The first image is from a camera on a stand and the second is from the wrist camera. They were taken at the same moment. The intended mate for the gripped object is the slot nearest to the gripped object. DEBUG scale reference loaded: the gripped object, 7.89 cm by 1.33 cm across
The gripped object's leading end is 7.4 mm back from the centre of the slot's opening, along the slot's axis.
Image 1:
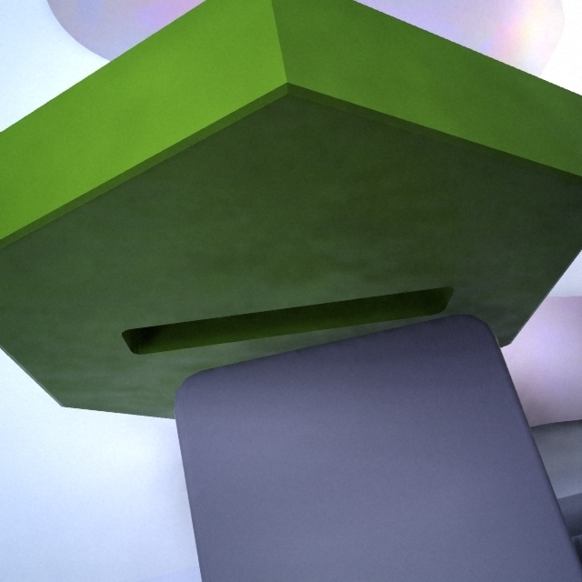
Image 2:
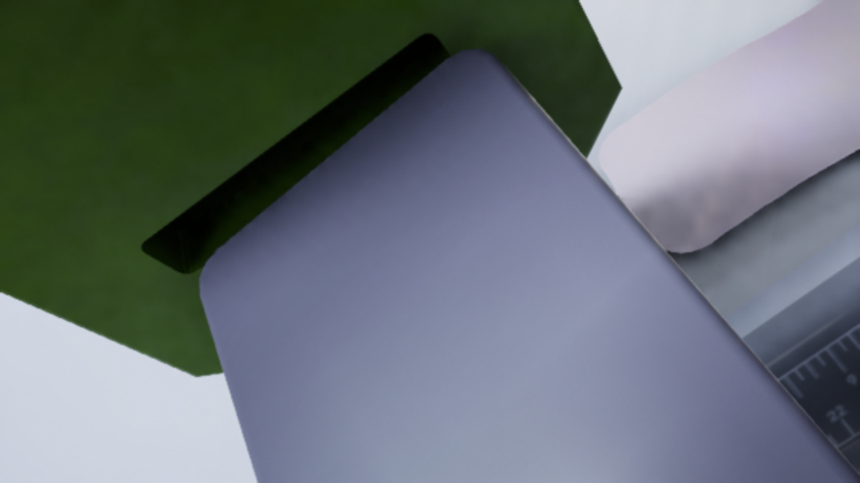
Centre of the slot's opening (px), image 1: (290, 321)
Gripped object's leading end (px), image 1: (328, 347)
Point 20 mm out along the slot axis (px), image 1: (302, 398)
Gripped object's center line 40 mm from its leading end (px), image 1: (373, 513)
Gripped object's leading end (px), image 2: (342, 168)
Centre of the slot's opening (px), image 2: (298, 163)
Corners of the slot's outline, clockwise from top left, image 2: (135, 248), (430, 28), (466, 76), (187, 277)
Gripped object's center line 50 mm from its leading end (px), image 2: (440, 349)
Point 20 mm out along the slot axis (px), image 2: (317, 226)
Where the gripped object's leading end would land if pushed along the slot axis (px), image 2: (334, 147)
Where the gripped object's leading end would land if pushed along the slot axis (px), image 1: (323, 320)

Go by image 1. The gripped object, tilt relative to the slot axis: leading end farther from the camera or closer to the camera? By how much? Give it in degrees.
Closer, 4.6 degrees

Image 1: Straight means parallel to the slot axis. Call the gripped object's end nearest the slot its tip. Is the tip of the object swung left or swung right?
It's swung left.

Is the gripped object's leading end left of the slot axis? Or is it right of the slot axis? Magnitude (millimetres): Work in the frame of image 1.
Right, 8.3 mm

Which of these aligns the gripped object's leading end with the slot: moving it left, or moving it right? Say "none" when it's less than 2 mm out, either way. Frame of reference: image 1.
Left

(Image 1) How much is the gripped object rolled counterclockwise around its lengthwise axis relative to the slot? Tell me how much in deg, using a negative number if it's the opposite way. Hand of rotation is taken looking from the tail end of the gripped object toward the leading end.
0.6

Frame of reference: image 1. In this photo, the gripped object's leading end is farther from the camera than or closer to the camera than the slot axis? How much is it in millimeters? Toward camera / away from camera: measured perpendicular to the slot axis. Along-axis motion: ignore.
Farther, 2.9 mm

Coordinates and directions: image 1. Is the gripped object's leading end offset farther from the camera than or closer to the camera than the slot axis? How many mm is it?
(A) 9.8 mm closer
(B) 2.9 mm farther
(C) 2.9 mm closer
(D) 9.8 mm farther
B

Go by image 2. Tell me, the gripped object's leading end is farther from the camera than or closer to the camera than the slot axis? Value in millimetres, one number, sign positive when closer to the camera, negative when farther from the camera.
1.4

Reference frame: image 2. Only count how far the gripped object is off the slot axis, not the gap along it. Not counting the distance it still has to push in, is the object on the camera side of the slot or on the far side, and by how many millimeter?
On the camera side, 1.4 mm.
